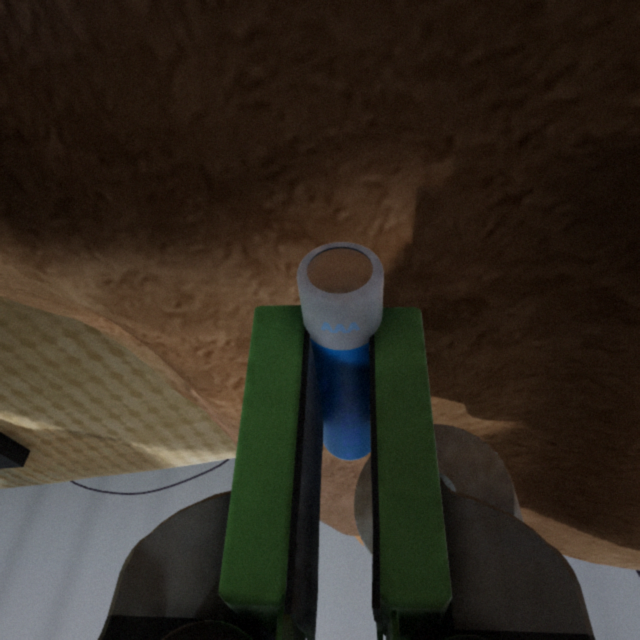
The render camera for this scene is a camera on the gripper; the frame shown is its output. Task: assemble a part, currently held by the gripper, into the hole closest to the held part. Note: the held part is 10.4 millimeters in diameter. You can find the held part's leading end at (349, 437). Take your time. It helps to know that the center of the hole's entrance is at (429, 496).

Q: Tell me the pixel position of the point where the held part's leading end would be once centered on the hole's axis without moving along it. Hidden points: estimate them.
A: (401, 451)
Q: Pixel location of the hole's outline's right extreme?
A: (456, 492)
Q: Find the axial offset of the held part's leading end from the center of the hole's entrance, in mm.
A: 22.7
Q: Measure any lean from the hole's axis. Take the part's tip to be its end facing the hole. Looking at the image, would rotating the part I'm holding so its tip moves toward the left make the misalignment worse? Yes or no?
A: Yes
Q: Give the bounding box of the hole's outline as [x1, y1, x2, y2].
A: [403, 470, 456, 524]
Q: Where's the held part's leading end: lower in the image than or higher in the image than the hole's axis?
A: Higher
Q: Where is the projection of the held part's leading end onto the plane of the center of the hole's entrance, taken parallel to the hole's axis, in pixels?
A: (384, 482)
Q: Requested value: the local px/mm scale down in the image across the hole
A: 4.8
